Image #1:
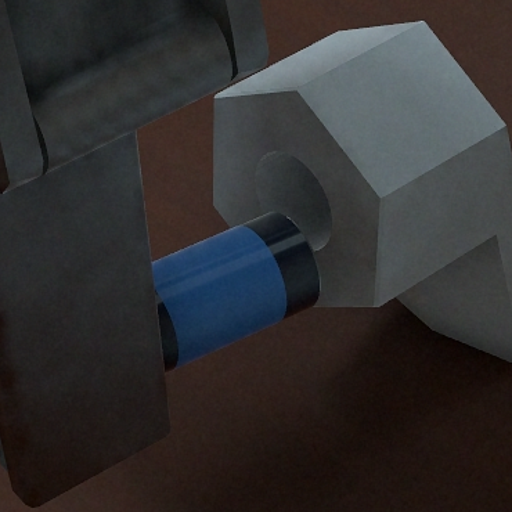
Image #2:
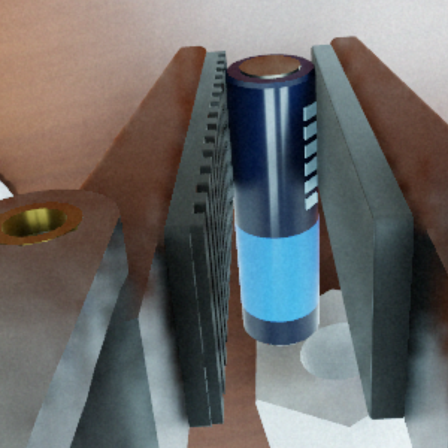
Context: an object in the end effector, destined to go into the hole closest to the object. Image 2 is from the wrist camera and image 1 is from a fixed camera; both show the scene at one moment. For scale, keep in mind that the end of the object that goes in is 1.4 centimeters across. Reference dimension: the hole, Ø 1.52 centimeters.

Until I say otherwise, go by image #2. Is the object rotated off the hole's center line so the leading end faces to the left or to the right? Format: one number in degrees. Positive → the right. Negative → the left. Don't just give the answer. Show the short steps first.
Leading end at (281,328)
50 mm back along its center line: (269,66)
If it were straight, that would be at (211,78)
The difference has a component of 59.3 px to the right
At about 6.8 px/mm, that's 59.3 / 6.8 = 8.7 mm
Its tail end leans asin(8.7 / 50) = 10° that way, so its leading end points to the left
Answer: -10
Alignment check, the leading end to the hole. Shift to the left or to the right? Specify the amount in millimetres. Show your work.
Leading end at (281,328), hole at (339,350)
Gap along the axis ≈ 7.9 mm
Pushed straight in, it lands at (290,358)
Its miss has a component of 50.5 px to the left
Scale that way ≈ 5.23 px/mm
Offset = 50.5 / 5.23 = 9.7 mm
Answer: Right, 9.7 mm
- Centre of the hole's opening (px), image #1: (293,201)
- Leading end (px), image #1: (302,254)
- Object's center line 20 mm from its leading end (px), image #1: (177,309)
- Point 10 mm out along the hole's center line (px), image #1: (241,230)
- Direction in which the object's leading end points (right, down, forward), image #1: [0.80, -0.35, 0.48]
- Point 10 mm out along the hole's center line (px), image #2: (331,311)
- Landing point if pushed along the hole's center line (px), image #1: (342,230)
